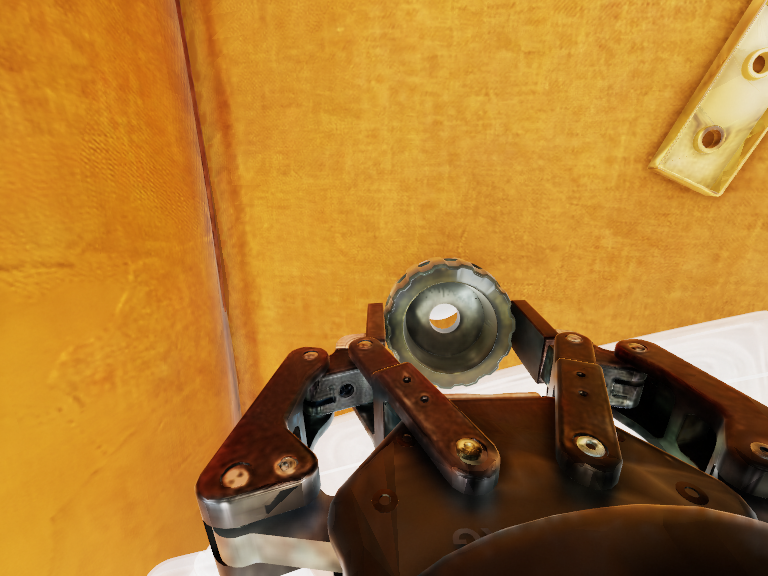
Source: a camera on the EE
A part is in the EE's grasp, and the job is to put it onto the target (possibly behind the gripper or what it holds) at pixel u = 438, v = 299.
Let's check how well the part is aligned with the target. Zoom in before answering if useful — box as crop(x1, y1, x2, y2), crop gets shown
crop(360, 190, 560, 390)
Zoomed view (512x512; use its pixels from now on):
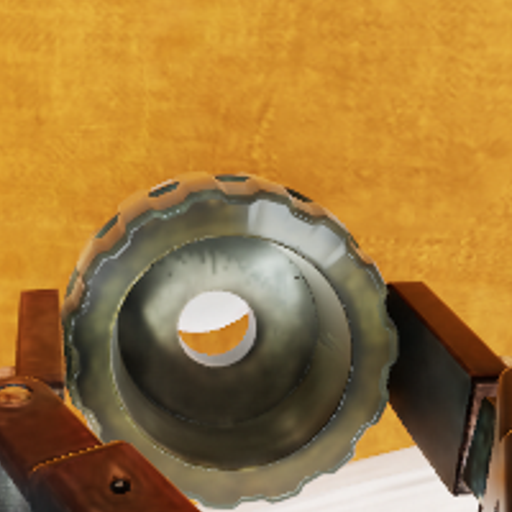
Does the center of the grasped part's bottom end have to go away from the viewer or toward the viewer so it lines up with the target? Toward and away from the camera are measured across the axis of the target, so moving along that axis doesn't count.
toward
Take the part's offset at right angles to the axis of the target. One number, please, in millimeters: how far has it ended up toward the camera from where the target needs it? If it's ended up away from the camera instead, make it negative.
-4 mm
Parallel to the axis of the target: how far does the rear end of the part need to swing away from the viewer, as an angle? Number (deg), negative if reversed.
+10
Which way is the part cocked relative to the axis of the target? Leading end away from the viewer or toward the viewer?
away
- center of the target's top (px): (201,281)
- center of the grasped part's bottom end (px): (211,318)
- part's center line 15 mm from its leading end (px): (220,335)
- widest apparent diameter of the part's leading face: 298 px
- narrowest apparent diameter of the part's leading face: 287 px
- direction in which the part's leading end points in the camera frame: [0.06, -0.14, 0.99]
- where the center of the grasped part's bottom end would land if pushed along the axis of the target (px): (205,296)
